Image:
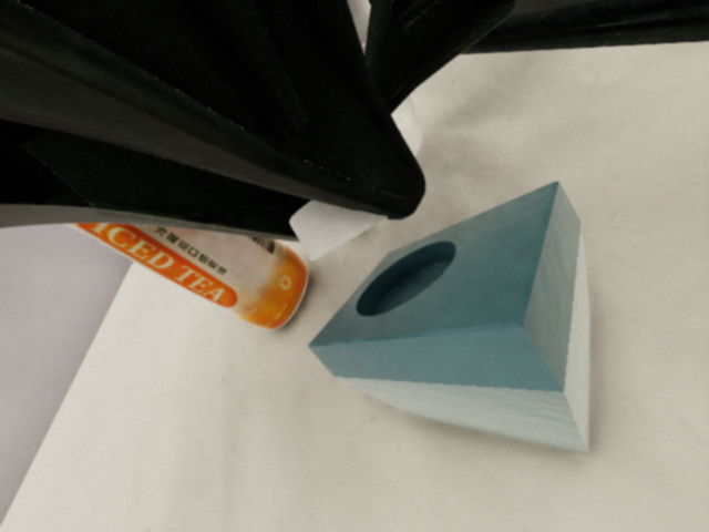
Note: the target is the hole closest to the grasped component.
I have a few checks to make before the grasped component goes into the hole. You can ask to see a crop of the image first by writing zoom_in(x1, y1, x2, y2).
zoom_in(270, 170, 510, 410)
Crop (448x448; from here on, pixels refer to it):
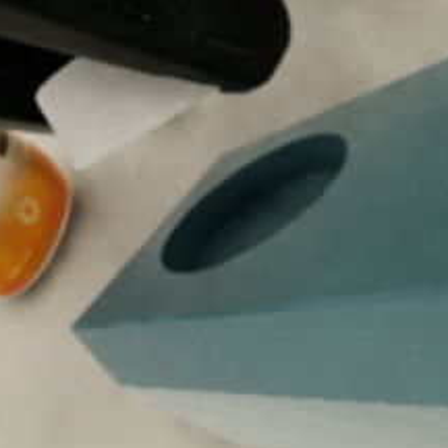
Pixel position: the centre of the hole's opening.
(248, 199)
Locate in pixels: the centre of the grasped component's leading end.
(163, 117)
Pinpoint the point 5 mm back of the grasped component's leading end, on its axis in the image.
(146, 88)
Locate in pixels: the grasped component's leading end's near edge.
(165, 122)
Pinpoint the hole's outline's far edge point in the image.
(229, 176)
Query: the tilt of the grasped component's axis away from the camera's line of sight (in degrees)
88°
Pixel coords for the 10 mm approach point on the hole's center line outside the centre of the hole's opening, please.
(212, 150)
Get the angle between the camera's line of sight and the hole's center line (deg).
71°
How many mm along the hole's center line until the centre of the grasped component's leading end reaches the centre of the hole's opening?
19.0 mm
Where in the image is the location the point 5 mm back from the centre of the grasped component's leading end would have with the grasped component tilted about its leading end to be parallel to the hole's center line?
(143, 90)
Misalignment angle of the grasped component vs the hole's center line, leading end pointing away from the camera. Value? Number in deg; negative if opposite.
-4
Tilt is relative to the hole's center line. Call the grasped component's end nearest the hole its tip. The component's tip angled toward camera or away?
toward
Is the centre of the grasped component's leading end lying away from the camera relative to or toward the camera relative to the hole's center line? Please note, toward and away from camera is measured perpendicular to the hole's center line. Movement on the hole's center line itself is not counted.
Toward
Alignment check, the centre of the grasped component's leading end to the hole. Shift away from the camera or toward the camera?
Away
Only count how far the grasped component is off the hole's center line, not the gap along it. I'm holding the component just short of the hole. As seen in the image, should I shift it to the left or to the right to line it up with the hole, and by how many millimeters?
To the right, 3.1 mm
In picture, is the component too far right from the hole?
No
